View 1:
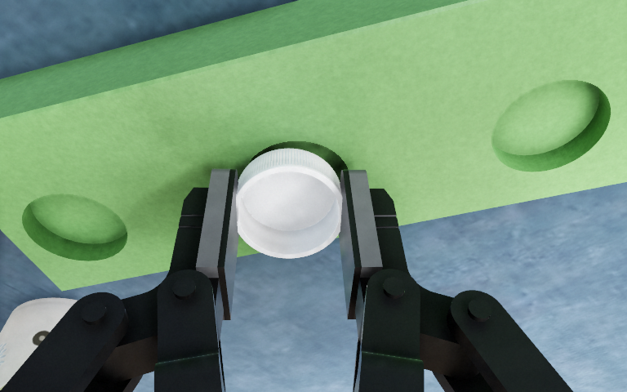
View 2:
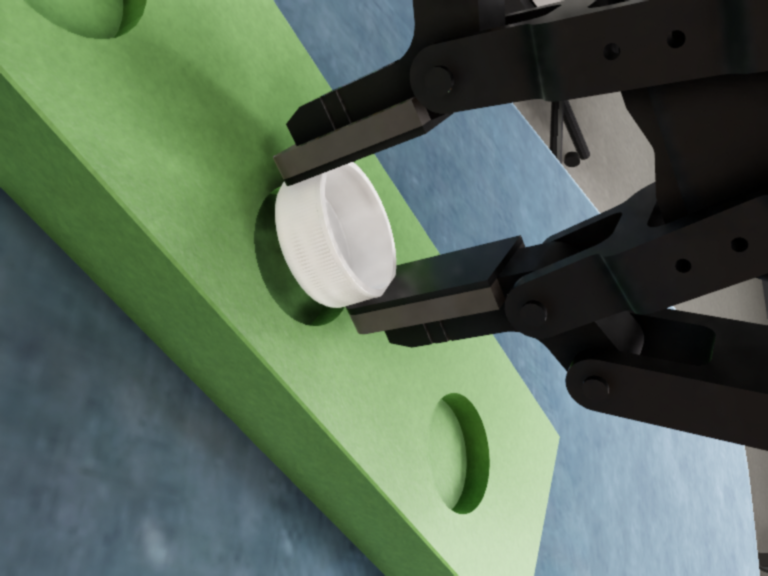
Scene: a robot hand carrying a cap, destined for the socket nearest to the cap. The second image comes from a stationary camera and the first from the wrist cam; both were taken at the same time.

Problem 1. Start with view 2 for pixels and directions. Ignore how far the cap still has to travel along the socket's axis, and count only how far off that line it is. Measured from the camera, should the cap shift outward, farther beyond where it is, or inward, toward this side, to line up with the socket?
Outward
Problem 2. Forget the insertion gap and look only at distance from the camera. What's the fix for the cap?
Move it away from the camera.
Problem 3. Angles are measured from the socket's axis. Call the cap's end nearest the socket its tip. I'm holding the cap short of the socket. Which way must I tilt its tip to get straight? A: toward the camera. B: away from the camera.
B
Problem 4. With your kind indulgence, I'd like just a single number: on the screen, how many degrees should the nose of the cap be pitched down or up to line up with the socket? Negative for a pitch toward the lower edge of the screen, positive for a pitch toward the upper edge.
+3°
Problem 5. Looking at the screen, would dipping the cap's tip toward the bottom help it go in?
No
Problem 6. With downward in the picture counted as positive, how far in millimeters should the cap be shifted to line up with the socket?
+2 mm
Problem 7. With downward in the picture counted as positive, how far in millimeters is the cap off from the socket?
-2 mm
